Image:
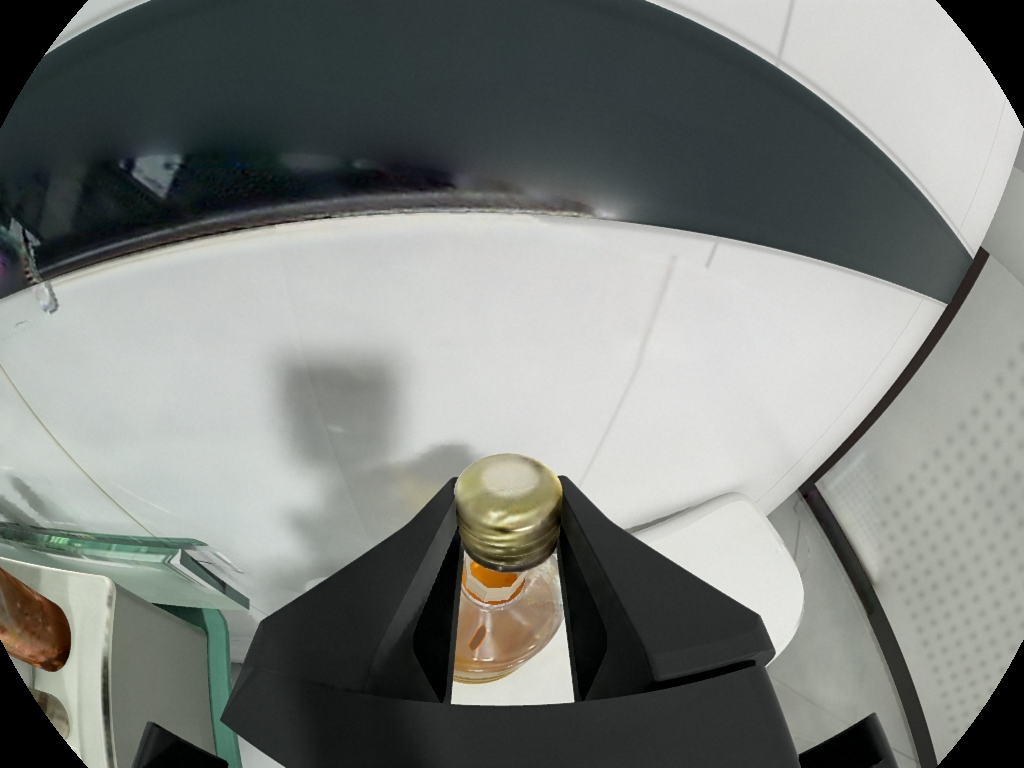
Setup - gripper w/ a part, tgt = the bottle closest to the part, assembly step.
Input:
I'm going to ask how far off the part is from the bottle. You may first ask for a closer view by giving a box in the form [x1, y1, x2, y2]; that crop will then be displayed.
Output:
[440, 470, 610, 640]
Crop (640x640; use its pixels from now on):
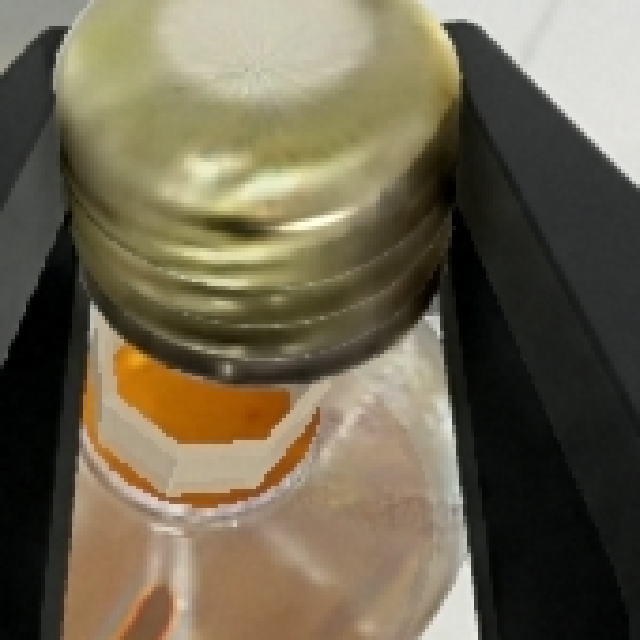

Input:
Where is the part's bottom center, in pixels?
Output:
[262, 227]

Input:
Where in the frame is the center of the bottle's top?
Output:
[212, 351]

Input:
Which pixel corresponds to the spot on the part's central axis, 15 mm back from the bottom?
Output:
[263, 103]

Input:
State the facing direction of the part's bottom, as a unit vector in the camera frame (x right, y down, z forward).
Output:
[-0.01, 0.83, 0.55]

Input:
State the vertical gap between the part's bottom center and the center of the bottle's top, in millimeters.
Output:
34 mm

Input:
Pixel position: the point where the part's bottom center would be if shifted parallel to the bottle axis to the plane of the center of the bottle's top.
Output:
[215, 367]

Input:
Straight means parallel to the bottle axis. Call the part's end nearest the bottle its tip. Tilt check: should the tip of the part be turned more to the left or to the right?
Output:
left

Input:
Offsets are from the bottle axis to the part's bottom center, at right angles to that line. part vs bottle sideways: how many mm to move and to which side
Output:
1 mm, left

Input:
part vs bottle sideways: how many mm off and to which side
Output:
1 mm, right

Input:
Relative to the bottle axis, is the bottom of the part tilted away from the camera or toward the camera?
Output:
Toward

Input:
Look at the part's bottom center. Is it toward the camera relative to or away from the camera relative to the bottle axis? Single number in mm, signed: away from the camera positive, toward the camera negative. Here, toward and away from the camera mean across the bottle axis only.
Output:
-2

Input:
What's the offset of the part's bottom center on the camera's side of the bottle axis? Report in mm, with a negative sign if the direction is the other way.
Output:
2
